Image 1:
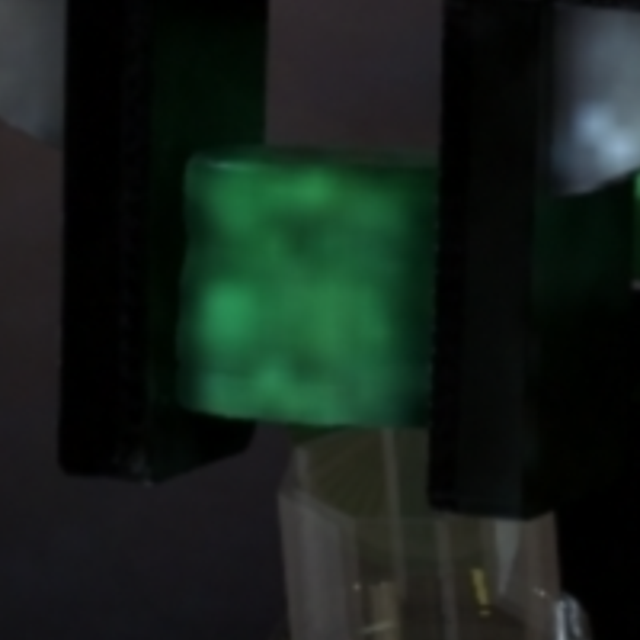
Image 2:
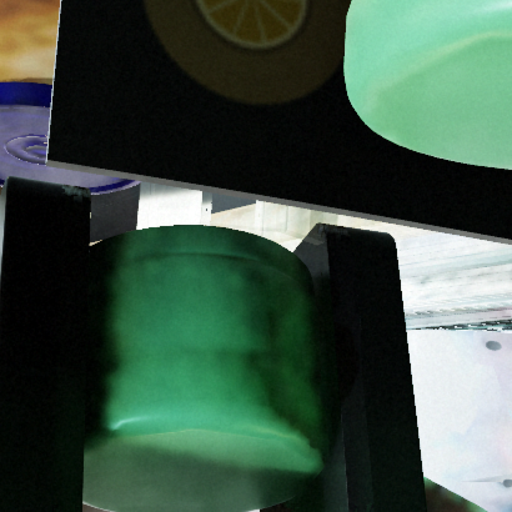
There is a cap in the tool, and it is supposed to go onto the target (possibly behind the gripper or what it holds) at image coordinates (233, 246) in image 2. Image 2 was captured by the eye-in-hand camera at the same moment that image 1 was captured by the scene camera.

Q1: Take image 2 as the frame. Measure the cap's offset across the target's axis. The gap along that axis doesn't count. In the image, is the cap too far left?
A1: Yes
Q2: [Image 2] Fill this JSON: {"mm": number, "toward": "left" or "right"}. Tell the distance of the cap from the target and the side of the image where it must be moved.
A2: {"mm": 4.5, "toward": "right"}
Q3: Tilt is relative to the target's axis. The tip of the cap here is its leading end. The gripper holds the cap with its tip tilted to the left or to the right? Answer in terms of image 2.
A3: The tip is tilted to the left.
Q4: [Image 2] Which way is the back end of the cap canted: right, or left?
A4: It's canted right.
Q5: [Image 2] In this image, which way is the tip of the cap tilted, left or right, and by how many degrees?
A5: Left, 5 degrees
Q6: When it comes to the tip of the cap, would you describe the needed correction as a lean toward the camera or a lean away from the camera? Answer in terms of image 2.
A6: Toward
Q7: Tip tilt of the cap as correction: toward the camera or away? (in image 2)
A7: As correction, the tip should be tilted 20° toward the camera.
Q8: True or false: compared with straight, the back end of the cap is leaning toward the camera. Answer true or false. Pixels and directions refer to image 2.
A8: true
